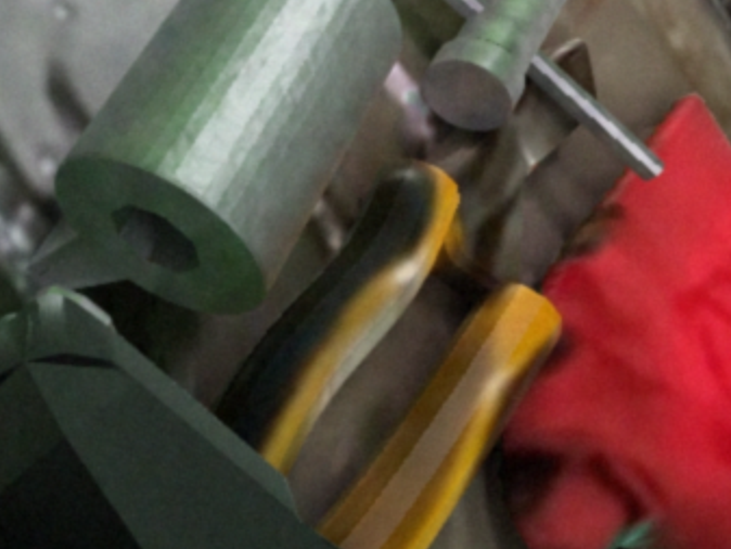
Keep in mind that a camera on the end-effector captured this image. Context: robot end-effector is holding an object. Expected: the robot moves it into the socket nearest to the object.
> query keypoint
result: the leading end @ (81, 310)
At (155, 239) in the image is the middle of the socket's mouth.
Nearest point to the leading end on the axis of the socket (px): (94, 333)
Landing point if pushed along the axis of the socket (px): (143, 215)
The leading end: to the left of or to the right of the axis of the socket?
Left
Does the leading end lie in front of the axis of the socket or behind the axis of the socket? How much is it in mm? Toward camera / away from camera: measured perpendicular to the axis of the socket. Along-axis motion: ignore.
4.4 mm in front
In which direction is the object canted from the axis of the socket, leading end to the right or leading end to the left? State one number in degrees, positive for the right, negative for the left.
-1
